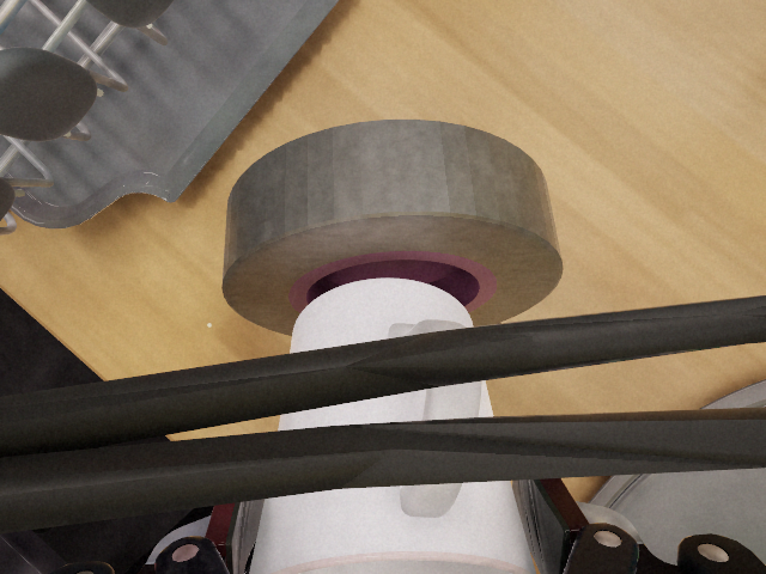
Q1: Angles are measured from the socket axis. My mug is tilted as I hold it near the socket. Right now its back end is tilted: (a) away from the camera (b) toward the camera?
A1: b
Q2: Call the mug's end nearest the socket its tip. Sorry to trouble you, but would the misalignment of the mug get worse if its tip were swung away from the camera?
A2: Yes
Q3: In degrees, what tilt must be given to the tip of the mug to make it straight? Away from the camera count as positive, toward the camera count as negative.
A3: -20°
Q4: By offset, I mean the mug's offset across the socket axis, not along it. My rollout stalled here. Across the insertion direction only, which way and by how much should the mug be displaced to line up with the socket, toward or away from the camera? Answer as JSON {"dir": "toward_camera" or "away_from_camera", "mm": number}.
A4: {"dir": "away_from_camera", "mm": 9.3}
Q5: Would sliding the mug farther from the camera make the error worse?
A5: No
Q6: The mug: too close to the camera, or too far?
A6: Too close
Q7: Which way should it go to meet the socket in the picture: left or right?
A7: Right
